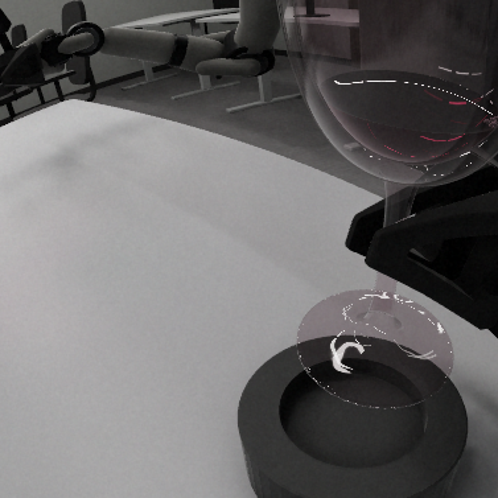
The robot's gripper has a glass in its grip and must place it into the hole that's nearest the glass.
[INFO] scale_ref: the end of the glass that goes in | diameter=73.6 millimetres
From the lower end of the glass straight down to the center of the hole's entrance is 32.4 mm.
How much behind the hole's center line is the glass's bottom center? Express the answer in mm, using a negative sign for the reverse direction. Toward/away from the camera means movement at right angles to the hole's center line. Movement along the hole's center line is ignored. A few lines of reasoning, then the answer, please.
Bottom at (375,346), hole at (353,407)
Gap along the axis ≈ 32.4 mm
Pushed straight in, it lands at (371,394)
Its miss has a component of 14.4 px away from the viewer
Scale that way ≈ 1.43 px/mm
Offset = 14.4 / 1.43 = 10.1 mm
Answer: +10.1
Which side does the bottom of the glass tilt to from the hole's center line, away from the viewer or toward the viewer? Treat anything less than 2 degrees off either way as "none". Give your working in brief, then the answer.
Bottom at (375,346)
50 mm back along its center line: (389,262)
If it were straight, that would be at (381,254)
The difference has a component of 6.9 px toward the viewer
At about 1.24 px/mm, that's 6.9 / 1.24 = 5.6 mm
Its back end leans asin(5.6 / 50) = 6° that way, so its bottom points away from the viewer
Answer: away
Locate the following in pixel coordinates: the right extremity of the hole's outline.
(427,415)
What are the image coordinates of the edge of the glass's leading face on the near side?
(371,409)
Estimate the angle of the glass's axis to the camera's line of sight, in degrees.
44
